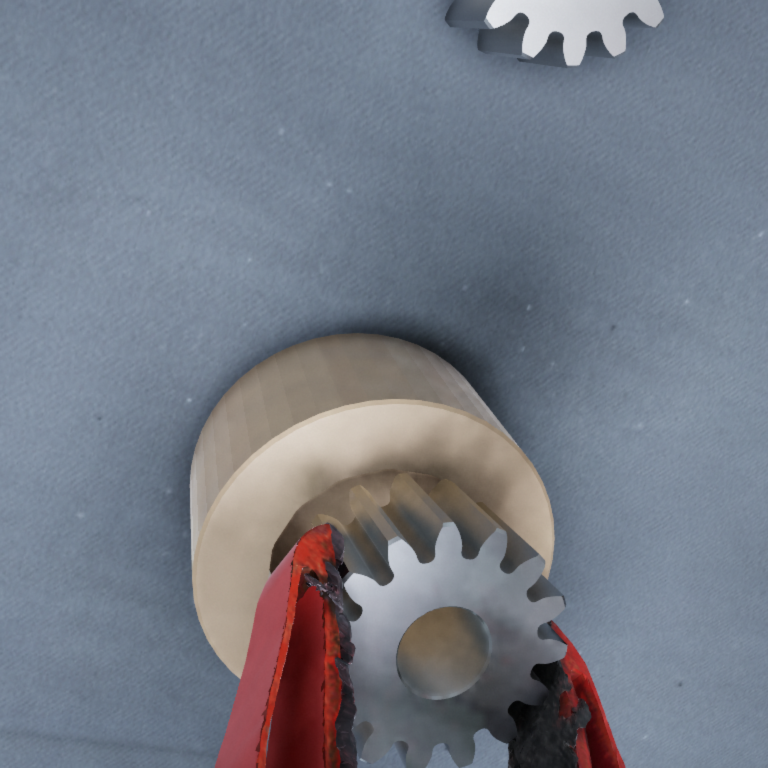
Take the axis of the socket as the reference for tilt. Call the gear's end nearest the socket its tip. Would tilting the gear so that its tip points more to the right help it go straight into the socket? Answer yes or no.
yes

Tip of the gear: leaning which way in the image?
Left

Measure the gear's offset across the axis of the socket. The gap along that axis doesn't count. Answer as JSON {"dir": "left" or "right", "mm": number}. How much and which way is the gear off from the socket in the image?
{"dir": "right", "mm": 2}

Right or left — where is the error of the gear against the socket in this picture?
Right

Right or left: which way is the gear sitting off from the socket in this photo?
right

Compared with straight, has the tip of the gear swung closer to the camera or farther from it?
farther

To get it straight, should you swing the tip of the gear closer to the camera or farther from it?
closer

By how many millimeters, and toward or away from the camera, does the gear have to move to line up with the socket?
3 mm away from the camera.

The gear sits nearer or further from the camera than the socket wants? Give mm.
Nearer, 3 mm.
